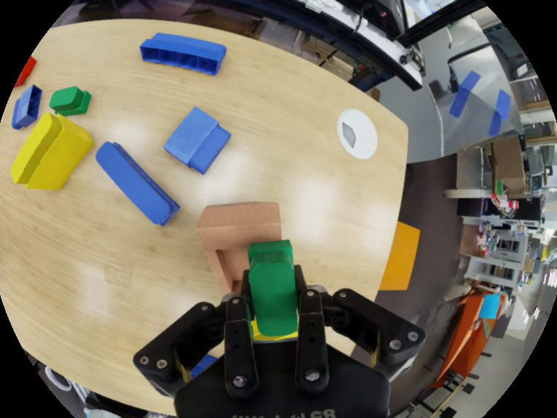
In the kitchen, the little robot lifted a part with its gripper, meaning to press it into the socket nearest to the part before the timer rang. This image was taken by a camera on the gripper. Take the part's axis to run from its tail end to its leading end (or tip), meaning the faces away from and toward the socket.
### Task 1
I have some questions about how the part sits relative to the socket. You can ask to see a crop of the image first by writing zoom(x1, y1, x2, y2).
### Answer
zoom(180, 190, 360, 370)
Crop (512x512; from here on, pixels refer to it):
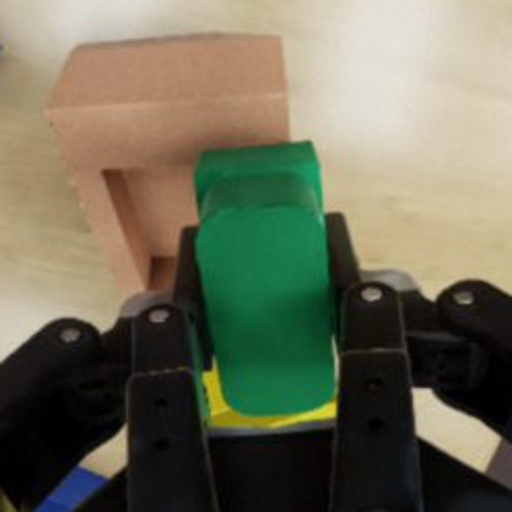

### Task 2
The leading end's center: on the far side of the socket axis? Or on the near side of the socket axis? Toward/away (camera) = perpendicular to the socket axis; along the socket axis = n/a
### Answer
Near side

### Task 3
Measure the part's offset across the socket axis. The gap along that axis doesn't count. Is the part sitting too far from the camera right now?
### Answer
No

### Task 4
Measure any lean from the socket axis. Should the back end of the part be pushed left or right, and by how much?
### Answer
Right, 3°

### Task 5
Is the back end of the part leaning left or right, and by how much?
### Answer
Left, 3°

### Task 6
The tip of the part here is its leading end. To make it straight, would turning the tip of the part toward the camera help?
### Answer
Yes

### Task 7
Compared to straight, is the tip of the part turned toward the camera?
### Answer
No

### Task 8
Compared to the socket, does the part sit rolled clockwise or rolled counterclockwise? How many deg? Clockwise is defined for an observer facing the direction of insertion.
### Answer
Counterclockwise, 1°

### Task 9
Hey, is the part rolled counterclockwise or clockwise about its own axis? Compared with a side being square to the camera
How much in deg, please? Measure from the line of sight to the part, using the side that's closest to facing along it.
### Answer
Counterclockwise, 4°
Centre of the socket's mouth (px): (174, 237)
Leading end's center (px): (267, 247)
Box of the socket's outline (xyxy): [100, 163, 236, 293]
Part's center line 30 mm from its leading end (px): (269, 302)
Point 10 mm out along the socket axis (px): (172, 262)
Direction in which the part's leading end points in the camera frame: [-0.04, -0.13, 0.99]
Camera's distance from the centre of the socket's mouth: 19.0 cm
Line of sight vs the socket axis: 51°
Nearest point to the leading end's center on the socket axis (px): (171, 276)
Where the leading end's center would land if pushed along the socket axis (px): (265, 208)
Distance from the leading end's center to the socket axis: 32.5 mm
